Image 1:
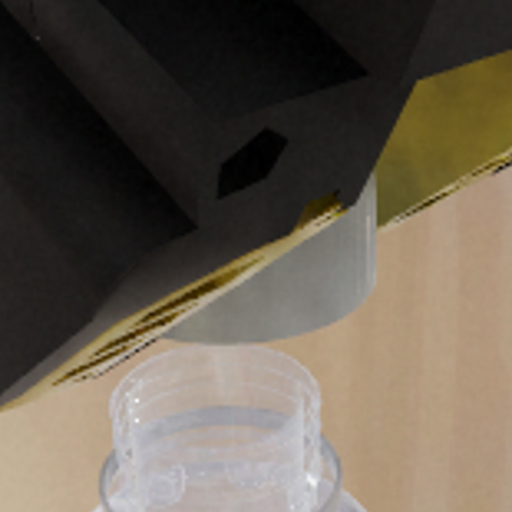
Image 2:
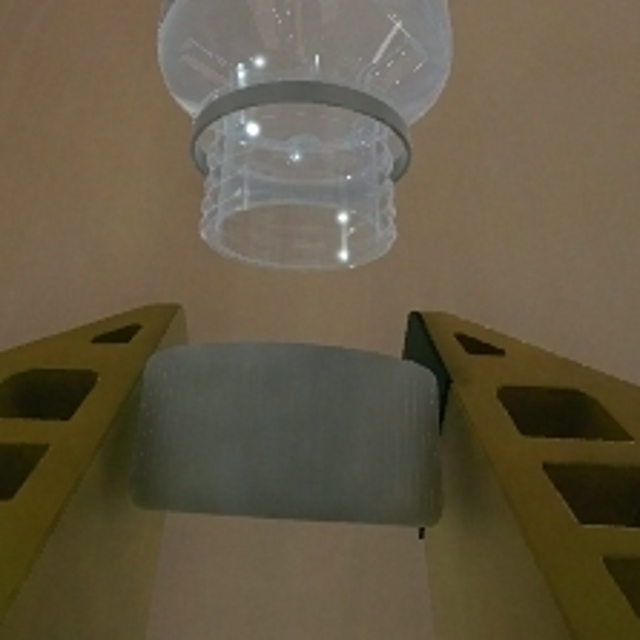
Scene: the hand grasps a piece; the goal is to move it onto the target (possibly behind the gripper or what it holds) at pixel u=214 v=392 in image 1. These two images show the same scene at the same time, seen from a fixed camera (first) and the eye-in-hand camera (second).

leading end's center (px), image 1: (234, 275)
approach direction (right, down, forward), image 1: [0.08, 0.87, 0.48]
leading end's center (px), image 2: (290, 375)
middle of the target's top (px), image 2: (297, 241)
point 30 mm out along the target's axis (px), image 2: (289, 479)
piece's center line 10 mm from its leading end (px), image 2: (286, 469)
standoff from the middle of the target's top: 19.2 mm
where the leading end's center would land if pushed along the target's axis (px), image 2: (295, 227)
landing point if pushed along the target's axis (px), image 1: (242, 407)
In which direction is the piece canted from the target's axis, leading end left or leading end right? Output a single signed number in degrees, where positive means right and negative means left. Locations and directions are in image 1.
-1
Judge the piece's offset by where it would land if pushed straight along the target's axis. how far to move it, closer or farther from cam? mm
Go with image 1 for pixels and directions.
farther, 4.0 mm
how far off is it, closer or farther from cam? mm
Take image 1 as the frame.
closer, 4.0 mm
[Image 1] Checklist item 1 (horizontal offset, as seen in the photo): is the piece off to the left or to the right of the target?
Right
